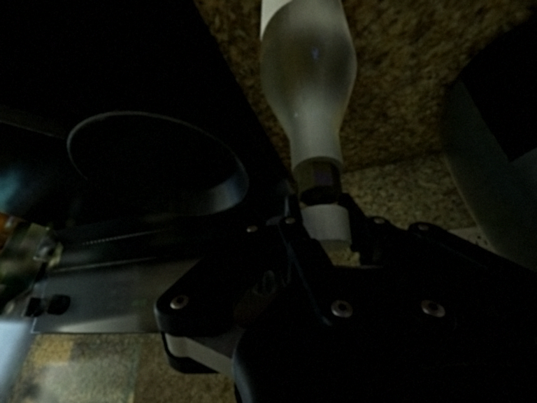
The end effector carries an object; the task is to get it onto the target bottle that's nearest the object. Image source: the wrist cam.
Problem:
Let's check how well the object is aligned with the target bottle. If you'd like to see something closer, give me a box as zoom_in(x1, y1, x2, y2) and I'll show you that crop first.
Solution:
zoom_in(280, 180, 380, 280)
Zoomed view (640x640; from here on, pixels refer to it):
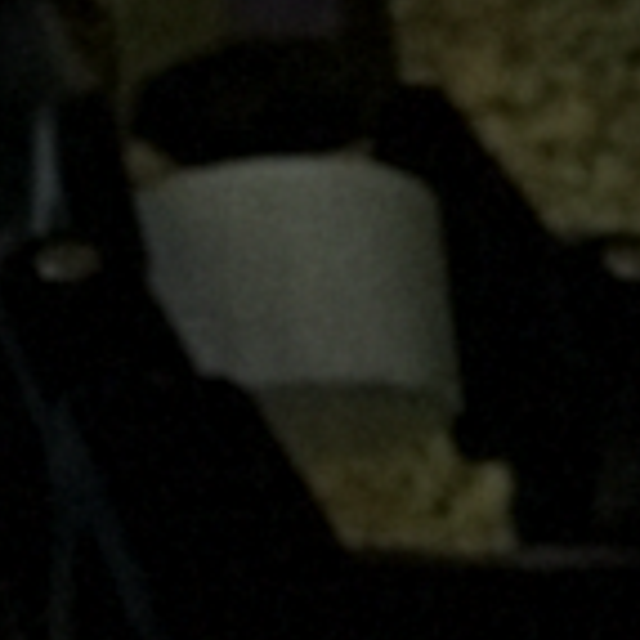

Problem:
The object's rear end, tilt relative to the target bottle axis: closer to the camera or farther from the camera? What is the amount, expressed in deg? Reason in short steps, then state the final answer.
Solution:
Leading end at (266, 227)
10 mm back along its center line: (277, 328)
If it were straight, that would be at (277, 325)
The difference has a component of 3.4 px farther from the camera
At about 4.28 px/mm, that's 3.4 / 4.28 = 0.8 mm
Its rear end leans asin(0.8 / 10) = 5° that way, so its leading end points closer to the camera
Answer: 5 deg farther

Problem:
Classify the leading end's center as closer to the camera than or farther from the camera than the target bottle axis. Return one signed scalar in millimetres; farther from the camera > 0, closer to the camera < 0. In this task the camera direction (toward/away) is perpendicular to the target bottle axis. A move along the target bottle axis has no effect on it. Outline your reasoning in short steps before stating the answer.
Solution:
Leading end at (266, 227), target bottle at (259, 108)
Gap along the axis ≈ 6.3 mm
Pushed straight on, it lands at (260, 168)
Its miss has a component of 59.5 px farther from the camera
Scale that way ≈ 5.26 px/mm
Offset = 59.5 / 5.26 = 11.3 mm
Answer: +11.3

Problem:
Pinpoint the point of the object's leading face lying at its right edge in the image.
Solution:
(436, 212)

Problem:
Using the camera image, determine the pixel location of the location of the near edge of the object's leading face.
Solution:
(259, 161)

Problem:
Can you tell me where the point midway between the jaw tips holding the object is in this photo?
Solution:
(233, 168)

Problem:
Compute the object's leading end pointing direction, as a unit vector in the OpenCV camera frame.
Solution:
[-0.01, -0.90, 0.43]

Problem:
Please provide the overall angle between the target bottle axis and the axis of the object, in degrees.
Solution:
5
